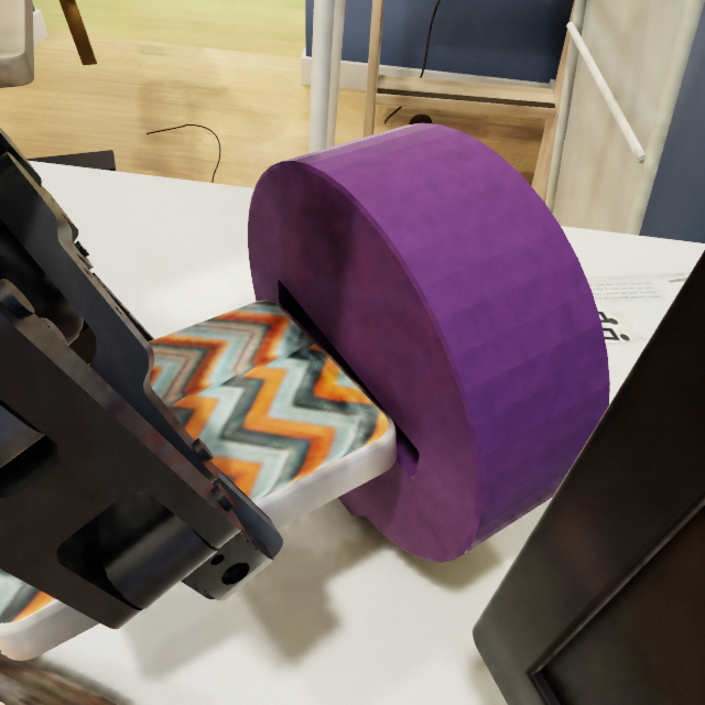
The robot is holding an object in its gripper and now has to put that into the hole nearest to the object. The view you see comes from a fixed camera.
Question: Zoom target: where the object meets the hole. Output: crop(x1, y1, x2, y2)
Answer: crop(190, 240, 530, 580)
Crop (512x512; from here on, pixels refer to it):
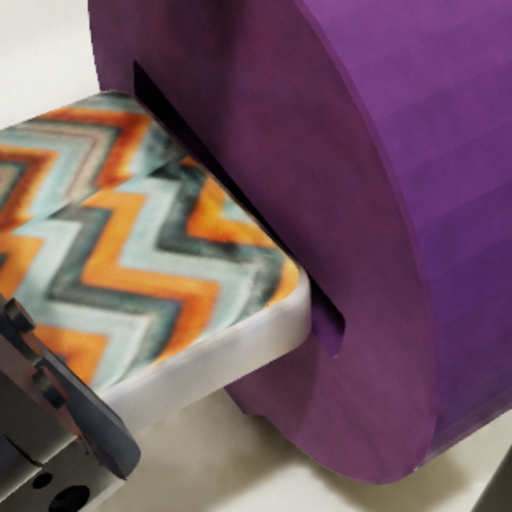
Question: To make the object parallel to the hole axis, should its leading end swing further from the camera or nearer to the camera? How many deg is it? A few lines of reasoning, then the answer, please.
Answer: Leading end at x=213, y=194
30 mm back along its center line: x=82, y=252
If it were straight, that would be at x=83, y=252
The difference has a component of 0.4 px further from the camera
At about 1.09 px/mm, that's 0.4 / 1.09 = 0.4 mm
Its rear end leans asin(0.4 / 30) = 1° that way, so its leading end points nearer to the camera
Final answer: 1° further
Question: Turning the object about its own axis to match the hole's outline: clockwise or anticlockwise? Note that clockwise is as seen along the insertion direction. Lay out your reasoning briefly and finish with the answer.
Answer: Across its leading end, its midline runs from x=211, y=168 to x=216, y=219
Matched to the hole, that would run from x=214, y=172 to x=213, y=215
So it's rolled about 11° anticlockwise
Final answer: Clockwise
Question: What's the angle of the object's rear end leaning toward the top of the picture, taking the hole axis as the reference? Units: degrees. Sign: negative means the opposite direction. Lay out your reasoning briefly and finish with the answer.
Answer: Leading end at x=213, y=194
30 mm back along its center line: x=82, y=252
If it were straight, that would be at x=83, y=252
The difference has a component of 1.0 px toward the top of the picture
At about 5.09 px/mm, that's 1.0 / 5.09 = 0.2 mm
Its rear end leans asin(0.2 / 30) = 0° that way
Final answer: 0
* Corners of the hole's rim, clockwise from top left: x=132, y=56, x=347, y=320, x=336, y=363, x=135, y=104
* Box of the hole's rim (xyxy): [132, 56, 347, 363]
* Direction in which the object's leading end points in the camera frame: [0.85, -0.37, 0.38]
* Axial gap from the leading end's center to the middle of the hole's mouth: 2.5 mm
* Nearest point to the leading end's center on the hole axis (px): x=216, y=202
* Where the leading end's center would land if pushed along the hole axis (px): x=224, y=189
